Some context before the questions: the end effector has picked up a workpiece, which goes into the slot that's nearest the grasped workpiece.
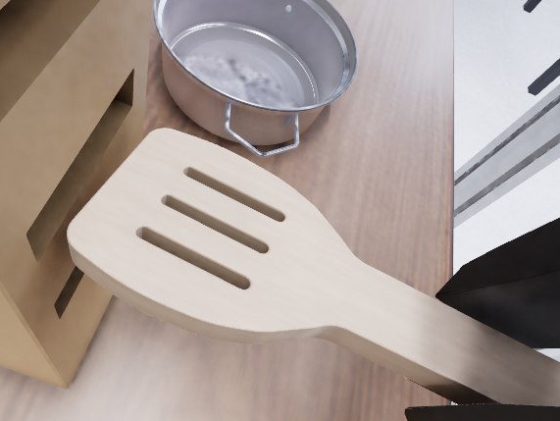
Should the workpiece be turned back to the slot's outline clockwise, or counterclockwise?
counterclockwise

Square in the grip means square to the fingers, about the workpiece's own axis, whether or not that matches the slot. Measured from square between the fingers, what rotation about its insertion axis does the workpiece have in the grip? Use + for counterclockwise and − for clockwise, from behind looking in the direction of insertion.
-10°

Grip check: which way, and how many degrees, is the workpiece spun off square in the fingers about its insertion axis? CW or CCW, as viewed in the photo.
CW 10°

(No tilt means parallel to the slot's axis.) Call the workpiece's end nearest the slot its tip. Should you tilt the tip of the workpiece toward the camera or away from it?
toward

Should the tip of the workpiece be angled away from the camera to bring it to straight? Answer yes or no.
no

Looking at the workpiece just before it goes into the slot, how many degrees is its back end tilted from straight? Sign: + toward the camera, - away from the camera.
+6°

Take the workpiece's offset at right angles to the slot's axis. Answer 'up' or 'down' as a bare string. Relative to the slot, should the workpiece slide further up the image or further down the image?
up

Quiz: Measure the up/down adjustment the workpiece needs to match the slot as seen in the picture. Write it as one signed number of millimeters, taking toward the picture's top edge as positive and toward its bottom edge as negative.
+3 mm

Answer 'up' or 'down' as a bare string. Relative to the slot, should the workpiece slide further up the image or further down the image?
up

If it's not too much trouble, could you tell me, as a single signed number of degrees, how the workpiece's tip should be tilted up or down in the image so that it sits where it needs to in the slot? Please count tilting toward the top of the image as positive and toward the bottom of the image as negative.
-4°

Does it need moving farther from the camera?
No.

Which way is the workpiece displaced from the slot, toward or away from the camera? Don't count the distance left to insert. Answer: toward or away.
away
